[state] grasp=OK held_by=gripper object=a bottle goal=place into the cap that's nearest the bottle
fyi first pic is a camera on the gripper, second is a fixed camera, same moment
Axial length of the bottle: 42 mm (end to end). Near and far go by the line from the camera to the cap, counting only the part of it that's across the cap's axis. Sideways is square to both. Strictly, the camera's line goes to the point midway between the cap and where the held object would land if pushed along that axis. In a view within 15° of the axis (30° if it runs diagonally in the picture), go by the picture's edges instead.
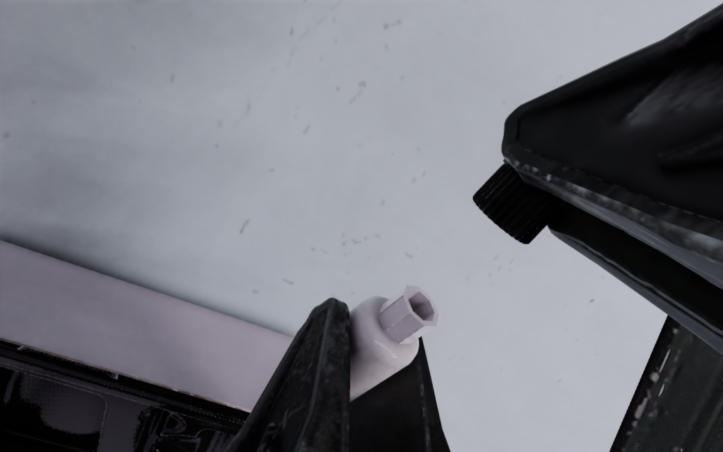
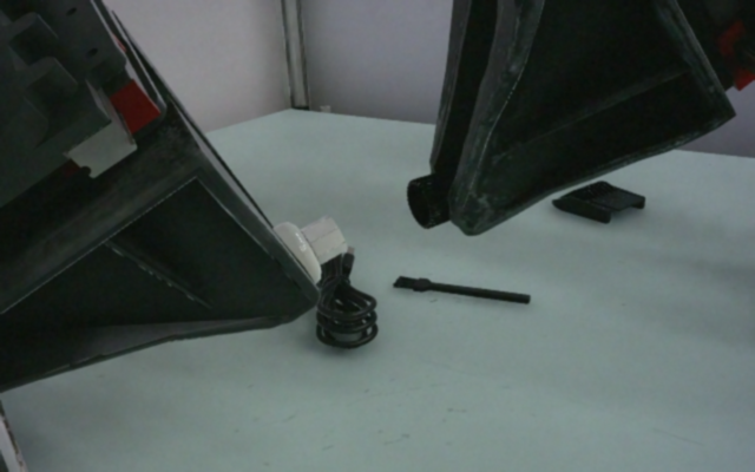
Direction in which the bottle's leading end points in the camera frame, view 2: [0.85, -0.48, 0.21]
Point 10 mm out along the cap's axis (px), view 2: (390, 214)
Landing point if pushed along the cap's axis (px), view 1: (500, 222)
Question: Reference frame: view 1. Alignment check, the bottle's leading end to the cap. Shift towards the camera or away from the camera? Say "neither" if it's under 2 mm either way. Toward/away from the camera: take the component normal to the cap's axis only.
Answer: neither
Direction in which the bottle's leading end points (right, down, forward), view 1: [0.61, -0.60, -0.52]
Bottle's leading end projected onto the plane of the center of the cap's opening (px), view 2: (418, 204)
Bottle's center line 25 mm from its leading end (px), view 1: (359, 350)
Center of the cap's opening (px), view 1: (499, 220)
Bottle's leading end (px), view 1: (421, 305)
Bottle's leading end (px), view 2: (337, 232)
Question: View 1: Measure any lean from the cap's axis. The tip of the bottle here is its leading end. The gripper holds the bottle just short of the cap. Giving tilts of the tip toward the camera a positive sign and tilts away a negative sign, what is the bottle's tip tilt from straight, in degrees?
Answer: +9.5°
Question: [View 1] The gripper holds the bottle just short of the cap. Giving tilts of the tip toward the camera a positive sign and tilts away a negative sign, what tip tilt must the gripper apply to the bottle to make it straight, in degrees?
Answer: -9.5°
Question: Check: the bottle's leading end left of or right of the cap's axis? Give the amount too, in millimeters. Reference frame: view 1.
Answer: 0 mm
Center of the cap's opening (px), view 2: (418, 205)
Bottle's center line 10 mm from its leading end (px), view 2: (307, 248)
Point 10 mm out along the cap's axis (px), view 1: (468, 252)
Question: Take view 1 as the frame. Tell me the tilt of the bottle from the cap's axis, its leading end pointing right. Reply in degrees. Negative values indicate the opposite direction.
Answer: 8.4
